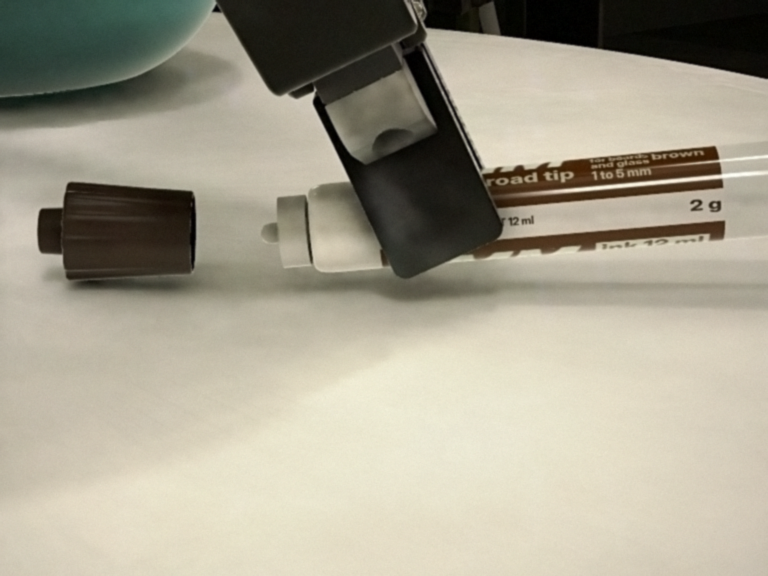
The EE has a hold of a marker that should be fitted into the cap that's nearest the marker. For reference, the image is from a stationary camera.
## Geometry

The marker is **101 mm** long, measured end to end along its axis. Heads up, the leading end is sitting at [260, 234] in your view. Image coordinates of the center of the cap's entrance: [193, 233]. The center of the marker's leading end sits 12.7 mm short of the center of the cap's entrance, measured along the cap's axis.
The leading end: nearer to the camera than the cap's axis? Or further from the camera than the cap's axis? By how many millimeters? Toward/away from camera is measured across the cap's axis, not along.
Hard to tell from this view: probably between 9 mm nearer and 2 mm further. I'd look again from closer, or from another side.
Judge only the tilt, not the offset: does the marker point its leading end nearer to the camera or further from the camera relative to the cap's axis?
further
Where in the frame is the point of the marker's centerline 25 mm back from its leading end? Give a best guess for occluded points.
[392, 222]
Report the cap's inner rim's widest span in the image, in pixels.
76 px
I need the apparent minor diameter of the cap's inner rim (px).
5 px
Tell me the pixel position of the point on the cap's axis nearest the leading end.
[260, 234]
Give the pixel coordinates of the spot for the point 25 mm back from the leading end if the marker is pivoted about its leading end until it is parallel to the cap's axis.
[392, 236]
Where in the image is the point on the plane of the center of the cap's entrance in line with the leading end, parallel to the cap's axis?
[193, 233]
